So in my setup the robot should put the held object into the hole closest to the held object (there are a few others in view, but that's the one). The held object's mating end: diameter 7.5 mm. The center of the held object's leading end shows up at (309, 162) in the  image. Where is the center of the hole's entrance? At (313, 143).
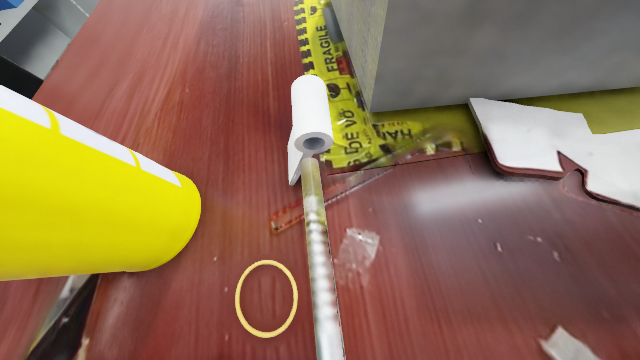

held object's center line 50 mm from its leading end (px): (327, 312)
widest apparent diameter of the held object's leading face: 18 px
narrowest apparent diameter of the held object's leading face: 10 px
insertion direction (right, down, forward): [-0.10, -0.92, 0.37]
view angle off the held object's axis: 56.1°
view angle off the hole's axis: 56.8°
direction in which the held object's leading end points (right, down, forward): [-0.13, -0.87, 0.47]
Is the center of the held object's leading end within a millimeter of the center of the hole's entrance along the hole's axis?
no
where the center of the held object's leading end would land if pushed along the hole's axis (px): (307, 143)
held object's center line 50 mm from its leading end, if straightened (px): (321, 308)
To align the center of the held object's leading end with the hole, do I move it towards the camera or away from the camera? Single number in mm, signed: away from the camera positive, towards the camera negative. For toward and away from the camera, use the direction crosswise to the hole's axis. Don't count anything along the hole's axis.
0
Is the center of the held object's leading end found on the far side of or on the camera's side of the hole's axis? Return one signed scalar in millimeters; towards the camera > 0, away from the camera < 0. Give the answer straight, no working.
0
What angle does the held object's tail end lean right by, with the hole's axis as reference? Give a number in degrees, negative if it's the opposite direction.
+1.9
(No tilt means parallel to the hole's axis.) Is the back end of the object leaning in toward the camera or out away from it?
toward
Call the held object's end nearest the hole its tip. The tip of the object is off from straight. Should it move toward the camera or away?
toward
